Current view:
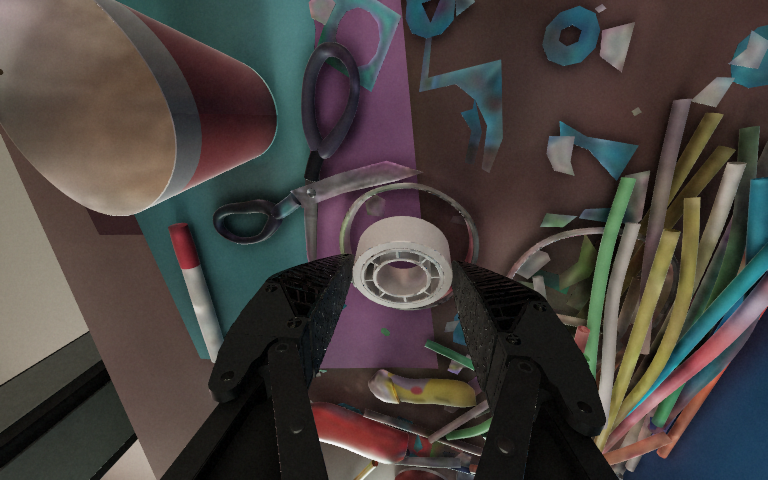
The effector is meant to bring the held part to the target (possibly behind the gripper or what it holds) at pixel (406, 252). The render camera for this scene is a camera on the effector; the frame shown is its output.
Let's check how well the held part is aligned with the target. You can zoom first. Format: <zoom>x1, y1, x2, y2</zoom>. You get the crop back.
<zoom>310, 100, 600, 390</zoom>
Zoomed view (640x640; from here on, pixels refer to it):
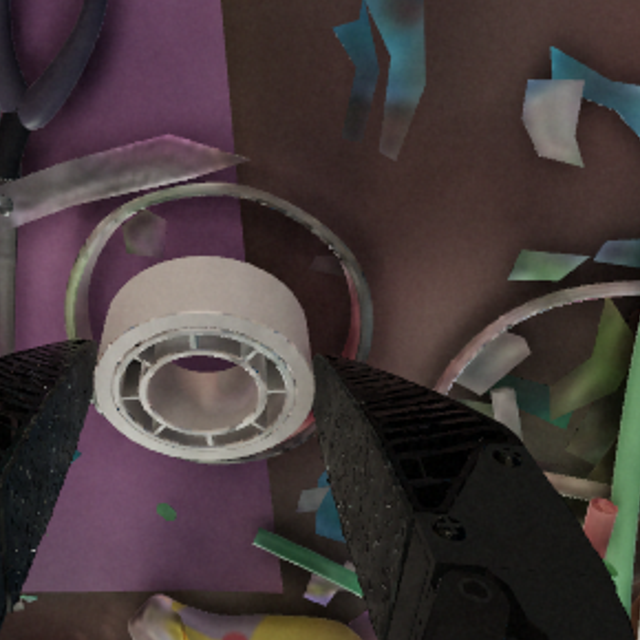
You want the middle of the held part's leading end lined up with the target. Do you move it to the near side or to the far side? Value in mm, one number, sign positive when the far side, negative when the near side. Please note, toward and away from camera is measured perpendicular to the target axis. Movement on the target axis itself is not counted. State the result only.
5.5
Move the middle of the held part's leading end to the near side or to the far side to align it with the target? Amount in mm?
Far side, 5.5 mm
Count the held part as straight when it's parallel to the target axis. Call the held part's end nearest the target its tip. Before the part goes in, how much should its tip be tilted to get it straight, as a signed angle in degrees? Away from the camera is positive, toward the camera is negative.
+17°
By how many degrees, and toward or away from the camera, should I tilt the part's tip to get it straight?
17 degrees, away from the camera.
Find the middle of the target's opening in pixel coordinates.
[212, 336]
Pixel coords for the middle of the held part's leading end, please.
[205, 336]
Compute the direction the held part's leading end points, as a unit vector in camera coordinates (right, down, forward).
[0.08, -0.65, 0.75]
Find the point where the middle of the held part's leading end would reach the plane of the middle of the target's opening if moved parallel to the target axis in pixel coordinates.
[209, 317]
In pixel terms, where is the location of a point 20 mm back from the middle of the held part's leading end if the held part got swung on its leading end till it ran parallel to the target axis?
[195, 372]
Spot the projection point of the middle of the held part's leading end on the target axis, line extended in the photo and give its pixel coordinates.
[207, 356]
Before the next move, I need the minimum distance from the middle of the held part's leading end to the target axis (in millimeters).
5.8 mm
